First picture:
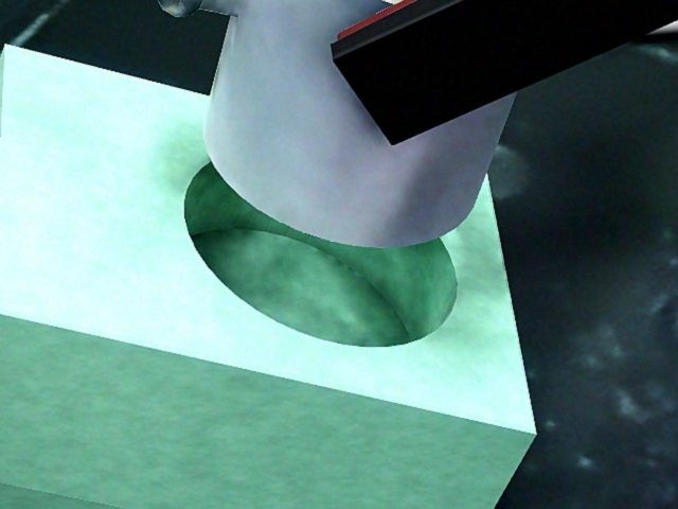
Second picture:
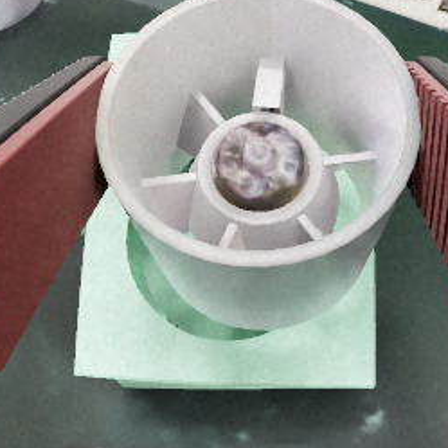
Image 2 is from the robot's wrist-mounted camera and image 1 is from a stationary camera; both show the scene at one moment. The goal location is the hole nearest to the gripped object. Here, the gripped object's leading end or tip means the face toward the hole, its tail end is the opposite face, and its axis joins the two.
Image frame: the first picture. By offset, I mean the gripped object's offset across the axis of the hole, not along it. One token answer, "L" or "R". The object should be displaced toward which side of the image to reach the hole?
R
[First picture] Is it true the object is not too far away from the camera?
No
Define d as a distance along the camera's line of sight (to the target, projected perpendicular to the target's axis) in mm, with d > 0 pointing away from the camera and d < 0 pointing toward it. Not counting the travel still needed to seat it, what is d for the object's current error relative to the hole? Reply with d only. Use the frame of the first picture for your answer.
9
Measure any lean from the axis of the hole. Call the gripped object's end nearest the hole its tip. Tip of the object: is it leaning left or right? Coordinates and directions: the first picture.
Right.
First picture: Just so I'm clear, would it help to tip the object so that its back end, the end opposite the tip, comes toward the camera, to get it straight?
No
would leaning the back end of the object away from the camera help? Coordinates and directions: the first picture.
yes
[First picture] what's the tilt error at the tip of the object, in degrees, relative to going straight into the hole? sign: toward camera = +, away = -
-2°
